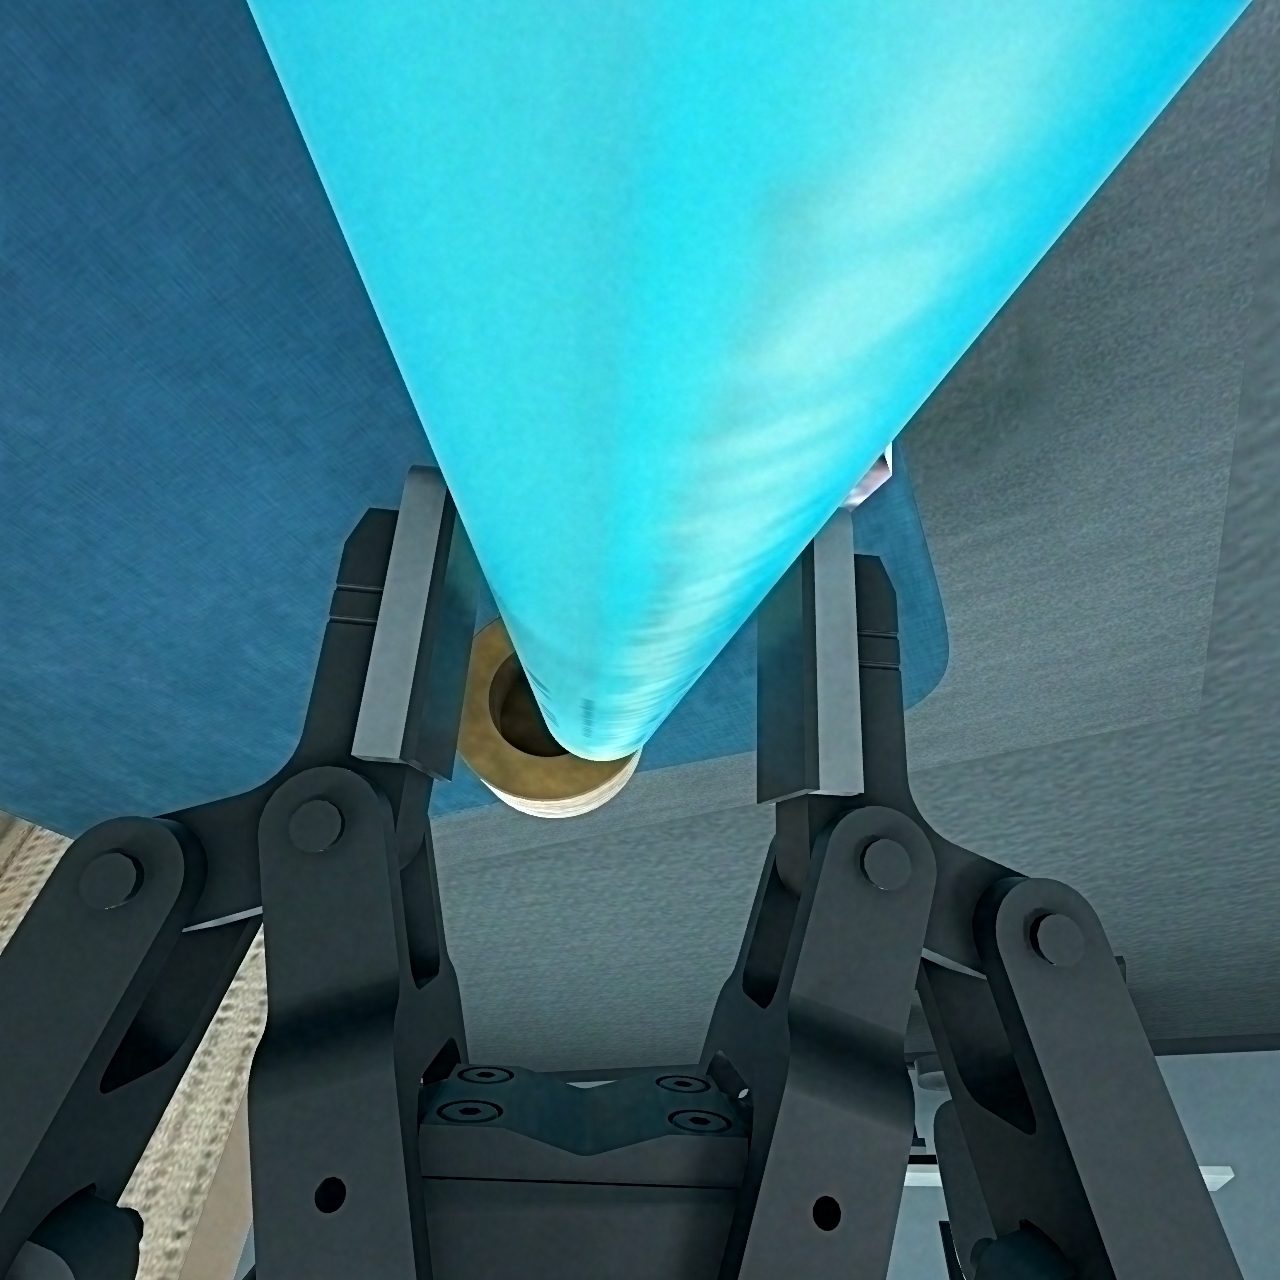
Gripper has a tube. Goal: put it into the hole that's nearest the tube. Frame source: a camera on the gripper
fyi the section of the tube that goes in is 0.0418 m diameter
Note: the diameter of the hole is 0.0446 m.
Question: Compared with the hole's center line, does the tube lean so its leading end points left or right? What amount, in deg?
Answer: 1 deg left
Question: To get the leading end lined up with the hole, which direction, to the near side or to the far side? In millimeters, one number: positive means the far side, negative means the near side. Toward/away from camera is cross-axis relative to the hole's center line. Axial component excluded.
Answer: +7.7
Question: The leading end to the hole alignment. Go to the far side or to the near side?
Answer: far side
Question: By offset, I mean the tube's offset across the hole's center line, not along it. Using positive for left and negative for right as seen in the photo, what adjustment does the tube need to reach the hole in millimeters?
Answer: +18.3 mm
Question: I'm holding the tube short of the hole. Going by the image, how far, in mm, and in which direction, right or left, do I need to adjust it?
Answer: 18.3 mm, left
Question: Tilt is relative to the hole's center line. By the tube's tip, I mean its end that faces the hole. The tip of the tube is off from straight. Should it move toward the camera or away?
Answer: toward
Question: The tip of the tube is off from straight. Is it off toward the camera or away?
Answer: away
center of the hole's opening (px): [549, 696]
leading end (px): [602, 701]
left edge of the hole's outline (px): [488, 705]
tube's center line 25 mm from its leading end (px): [604, 688]
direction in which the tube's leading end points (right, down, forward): [-0.08, 0.25, 0.97]
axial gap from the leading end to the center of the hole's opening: 11.3 mm
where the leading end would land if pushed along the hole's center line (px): [602, 709]
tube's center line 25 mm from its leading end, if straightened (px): [602, 680]
